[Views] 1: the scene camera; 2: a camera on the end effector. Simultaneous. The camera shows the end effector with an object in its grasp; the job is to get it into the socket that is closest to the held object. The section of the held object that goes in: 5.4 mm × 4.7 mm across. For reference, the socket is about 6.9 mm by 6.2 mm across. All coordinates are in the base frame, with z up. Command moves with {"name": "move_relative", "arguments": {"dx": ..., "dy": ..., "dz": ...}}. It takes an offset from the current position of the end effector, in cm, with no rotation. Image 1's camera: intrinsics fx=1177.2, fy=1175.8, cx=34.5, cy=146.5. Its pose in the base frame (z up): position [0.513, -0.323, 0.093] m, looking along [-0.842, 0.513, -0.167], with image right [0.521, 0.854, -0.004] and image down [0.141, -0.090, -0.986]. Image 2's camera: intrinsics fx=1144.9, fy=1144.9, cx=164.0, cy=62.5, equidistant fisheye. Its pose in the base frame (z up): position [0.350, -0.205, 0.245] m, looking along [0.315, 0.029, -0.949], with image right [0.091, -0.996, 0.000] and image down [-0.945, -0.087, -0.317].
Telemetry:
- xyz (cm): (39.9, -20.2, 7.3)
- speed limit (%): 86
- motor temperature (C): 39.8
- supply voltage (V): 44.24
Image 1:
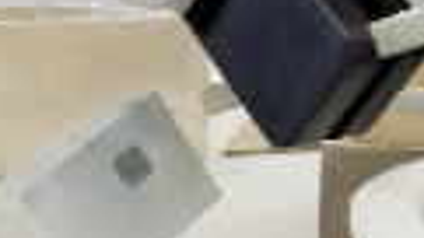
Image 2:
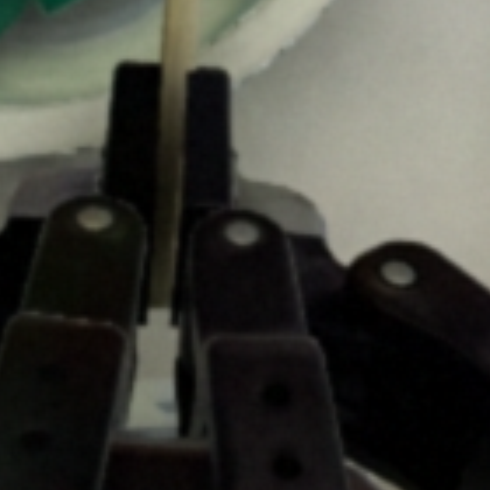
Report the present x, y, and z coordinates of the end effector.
(39.9, -20.2, 7.3)
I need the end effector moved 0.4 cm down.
{"name": "move_relative", "arguments": {"dx": 0.0, "dy": 0.0, "dz": -0.4}}
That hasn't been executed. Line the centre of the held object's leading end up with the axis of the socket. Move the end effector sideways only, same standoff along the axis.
{"name": "move_relative", "arguments": {"dx": 0.2, "dy": -0.5, "dz": -0.6}}
